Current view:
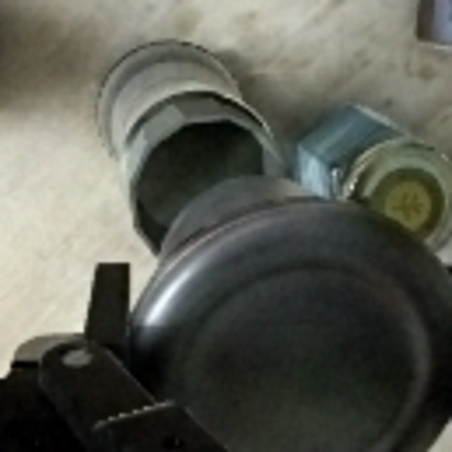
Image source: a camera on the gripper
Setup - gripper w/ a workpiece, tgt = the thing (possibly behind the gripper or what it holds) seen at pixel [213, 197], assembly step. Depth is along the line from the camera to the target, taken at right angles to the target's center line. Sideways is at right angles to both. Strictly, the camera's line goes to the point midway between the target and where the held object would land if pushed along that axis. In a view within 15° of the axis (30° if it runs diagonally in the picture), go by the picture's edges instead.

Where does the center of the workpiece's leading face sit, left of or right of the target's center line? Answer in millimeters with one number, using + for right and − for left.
+0.9
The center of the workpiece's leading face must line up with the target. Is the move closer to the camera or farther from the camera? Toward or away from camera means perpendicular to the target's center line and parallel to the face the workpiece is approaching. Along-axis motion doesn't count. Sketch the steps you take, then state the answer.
Leading end at [255, 270], target at [213, 197]
Gap along the axis ≈ 9.9 mm
Pushed straight on, it lands at [249, 258]
Its miss has a component of 70.2 px farther from the camera
Scale that way ≈ 3.73 px/mm
Offset = 70.2 / 3.73 = 18.8 mm
Final answer: Closer
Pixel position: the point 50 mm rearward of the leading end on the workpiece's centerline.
[292, 355]
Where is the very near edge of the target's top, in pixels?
[173, 123]
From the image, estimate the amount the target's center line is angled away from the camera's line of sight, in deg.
15 deg
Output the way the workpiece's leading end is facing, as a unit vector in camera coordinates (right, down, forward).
[-0.01, -0.30, 0.96]
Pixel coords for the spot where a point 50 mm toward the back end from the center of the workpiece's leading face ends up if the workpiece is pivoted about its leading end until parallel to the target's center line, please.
[299, 354]
